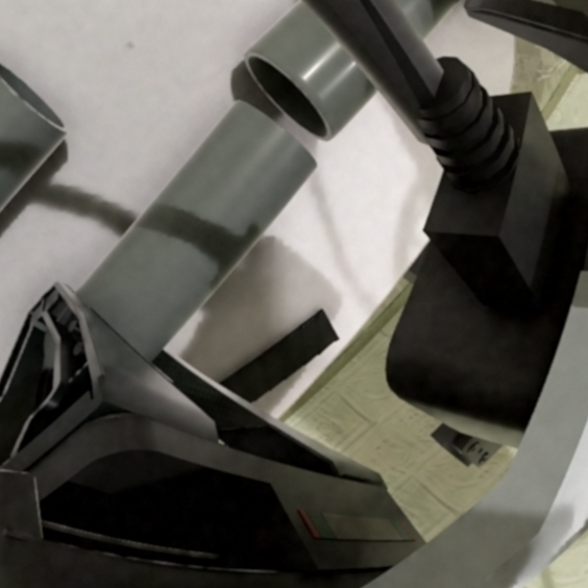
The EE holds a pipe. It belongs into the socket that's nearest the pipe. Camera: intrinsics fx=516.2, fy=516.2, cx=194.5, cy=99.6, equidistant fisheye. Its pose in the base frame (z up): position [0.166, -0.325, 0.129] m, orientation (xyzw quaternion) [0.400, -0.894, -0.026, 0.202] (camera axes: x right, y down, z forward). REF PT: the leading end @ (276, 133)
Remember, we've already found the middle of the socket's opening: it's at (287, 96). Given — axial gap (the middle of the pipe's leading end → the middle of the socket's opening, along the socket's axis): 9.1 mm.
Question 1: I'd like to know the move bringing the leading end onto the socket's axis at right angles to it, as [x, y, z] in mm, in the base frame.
[3.2, 0.0, -4.1]
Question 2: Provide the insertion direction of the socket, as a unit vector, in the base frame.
[0.00, -1.00, 0.00]
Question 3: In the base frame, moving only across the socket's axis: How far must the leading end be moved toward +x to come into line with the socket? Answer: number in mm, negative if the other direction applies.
3
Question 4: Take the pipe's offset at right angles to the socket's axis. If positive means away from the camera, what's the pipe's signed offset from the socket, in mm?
-2 mm
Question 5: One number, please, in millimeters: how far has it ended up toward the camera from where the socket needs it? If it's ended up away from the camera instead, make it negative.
+2 mm
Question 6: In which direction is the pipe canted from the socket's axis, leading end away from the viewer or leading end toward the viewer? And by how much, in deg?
Toward, 2 degrees
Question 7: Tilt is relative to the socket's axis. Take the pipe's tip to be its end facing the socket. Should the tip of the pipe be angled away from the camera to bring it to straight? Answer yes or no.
yes
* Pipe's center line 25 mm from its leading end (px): (213, 211)
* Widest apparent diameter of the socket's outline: 107 px
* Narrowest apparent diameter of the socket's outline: 26 px
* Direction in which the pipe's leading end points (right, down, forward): [0.64, -0.76, 0.10]
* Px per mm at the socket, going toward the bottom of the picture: 3.9
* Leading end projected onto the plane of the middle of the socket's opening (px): (301, 109)
